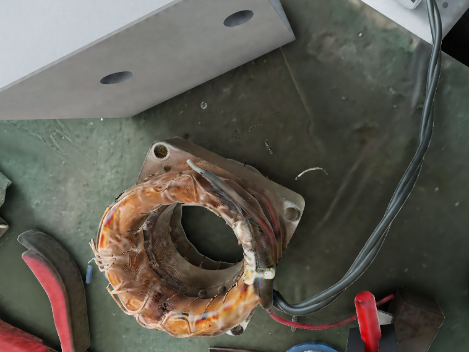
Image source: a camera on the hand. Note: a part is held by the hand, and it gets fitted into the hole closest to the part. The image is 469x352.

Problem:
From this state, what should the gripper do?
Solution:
Tilt the part's back end 11.7° right and 5.0° toward the camera, pivoting on its leading end. Then push it straight in.
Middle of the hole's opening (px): [238, 18]
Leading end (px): [363, 295]
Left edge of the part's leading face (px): [353, 298]
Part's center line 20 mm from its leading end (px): [371, 337]
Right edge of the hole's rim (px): [253, 12]
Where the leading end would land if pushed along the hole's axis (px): [238, 18]
